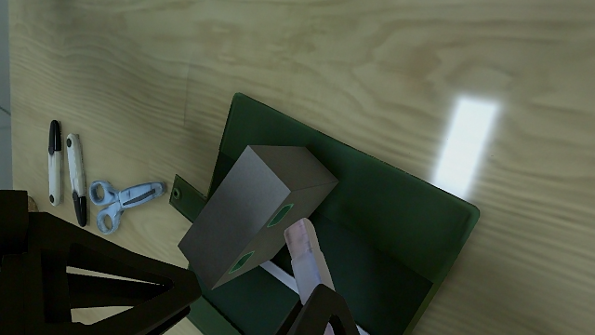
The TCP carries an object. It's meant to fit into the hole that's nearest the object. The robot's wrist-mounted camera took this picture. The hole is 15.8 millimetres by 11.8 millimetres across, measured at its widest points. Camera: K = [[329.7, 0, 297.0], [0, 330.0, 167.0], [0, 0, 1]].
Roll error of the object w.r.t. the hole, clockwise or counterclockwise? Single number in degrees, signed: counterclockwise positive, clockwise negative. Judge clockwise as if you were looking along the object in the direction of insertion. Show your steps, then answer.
Across its leading end, its midline runs from (287, 231) to (307, 217)
Matched to the hole, that would run from (288, 231) to (305, 217)
So it's rolled about 9° clockwise
So: -9

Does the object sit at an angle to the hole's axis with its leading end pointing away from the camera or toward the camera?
Away

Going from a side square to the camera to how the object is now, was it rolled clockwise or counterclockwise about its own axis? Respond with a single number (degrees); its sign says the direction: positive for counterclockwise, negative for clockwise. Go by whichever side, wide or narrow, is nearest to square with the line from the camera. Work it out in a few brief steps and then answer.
Across its leading end, its midline runs from (287, 231) to (307, 217)
Square to the camera, that would run from (284, 228) to (309, 220)
So it's rolled about 30° counterclockwise
So: +30

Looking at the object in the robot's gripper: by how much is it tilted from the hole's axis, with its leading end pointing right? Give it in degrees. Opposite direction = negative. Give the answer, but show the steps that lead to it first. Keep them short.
Leading end at (297, 224)
50 mm back along its center line: (324, 317)
If it were straight, that would be at (363, 298)
The difference has a component of 39.9 px left
At about 2.15 px/mm, that's 39.9 / 2.15 = 18.6 mm
Its back end leans asin(18.6 / 50) = 22° that way, so its leading end points right
So: +22

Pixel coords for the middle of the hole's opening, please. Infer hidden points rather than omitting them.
(280, 215)

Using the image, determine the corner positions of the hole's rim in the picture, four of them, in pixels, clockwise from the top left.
(283, 207), (294, 203), (278, 222), (266, 227)

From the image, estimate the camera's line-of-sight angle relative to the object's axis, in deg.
58°

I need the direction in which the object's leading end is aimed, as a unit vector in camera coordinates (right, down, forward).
[-0.24, -0.71, 0.66]

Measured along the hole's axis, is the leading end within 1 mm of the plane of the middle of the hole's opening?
No

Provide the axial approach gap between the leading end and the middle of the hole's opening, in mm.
10.0 mm

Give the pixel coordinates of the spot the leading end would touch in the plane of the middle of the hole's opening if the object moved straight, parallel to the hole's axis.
(285, 211)

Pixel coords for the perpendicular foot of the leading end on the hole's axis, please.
(292, 228)
